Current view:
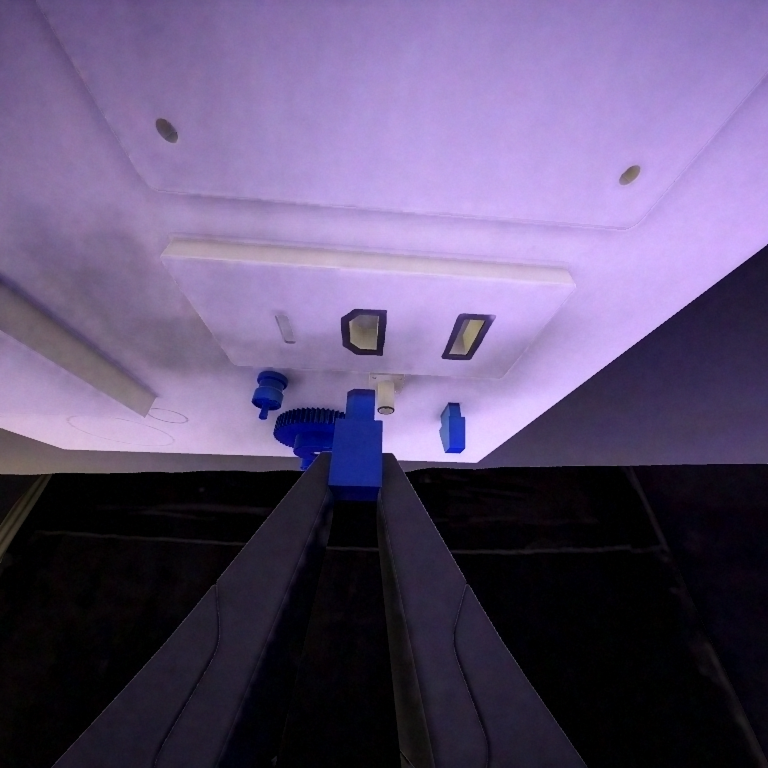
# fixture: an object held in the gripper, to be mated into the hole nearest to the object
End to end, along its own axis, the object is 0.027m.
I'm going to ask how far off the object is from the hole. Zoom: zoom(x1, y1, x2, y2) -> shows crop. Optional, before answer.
zoom(190, 230, 480, 520)
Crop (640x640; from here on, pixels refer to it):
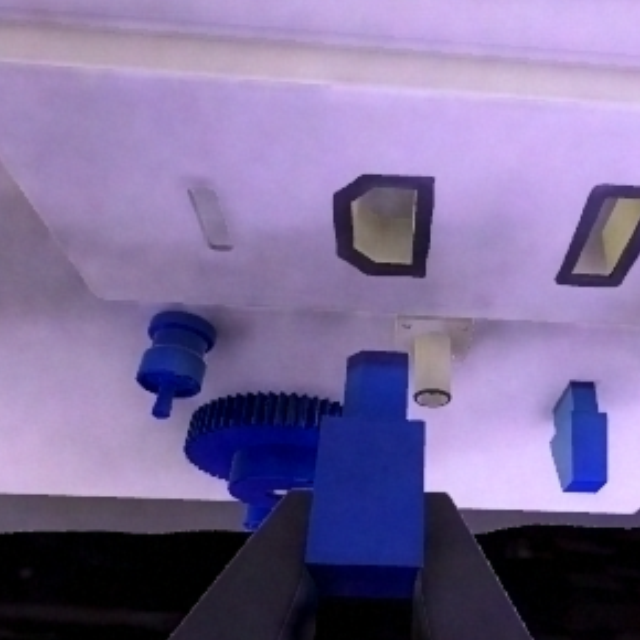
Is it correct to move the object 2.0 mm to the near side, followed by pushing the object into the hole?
Yes. It's already straight, so go ahead.
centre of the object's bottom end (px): [377, 380]
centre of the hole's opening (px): [383, 230]
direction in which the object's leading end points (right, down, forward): [0.01, -0.85, 0.53]
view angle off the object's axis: 62.0°
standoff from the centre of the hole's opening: 26.4 mm
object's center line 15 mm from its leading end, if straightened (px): [370, 485]
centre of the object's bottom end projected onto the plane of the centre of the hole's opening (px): [386, 238]
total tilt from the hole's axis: 0.2°
